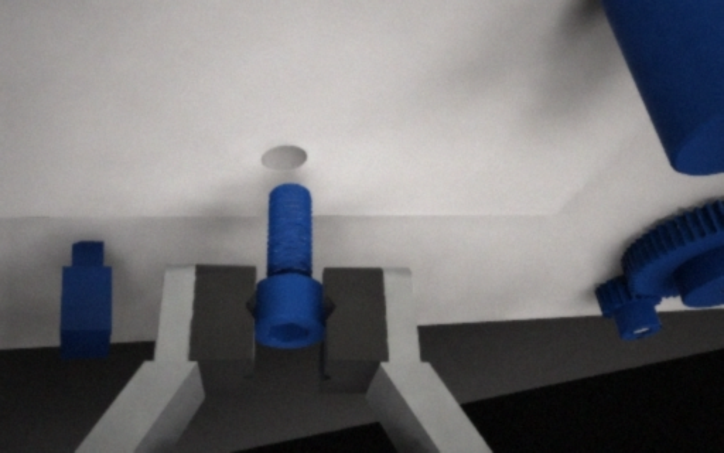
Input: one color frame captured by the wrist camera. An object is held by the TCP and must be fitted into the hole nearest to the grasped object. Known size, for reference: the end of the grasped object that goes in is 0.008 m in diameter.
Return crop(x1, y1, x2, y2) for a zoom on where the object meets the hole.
crop(130, 80, 450, 400)
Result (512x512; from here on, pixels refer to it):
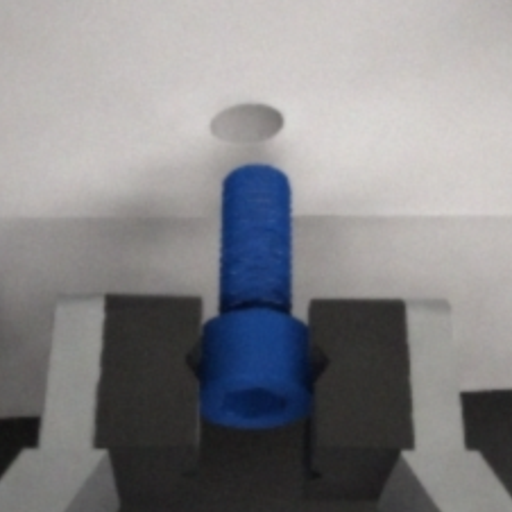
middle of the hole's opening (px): (247, 125)
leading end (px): (257, 185)
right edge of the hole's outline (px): (283, 121)
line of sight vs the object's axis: 54 deg
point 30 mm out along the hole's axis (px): (275, 348)
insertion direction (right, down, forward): [-0.16, -0.87, 0.46]
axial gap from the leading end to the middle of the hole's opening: 10.4 mm
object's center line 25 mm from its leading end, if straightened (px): (283, 383)
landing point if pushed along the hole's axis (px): (247, 112)
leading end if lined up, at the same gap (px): (256, 198)
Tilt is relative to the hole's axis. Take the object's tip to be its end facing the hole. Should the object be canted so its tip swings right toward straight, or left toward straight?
Left
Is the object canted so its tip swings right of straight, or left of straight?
Right
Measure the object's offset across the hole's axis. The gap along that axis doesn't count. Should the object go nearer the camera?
No
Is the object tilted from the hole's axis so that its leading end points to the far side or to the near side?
far side
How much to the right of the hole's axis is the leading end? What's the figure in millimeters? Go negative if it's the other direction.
+0.3
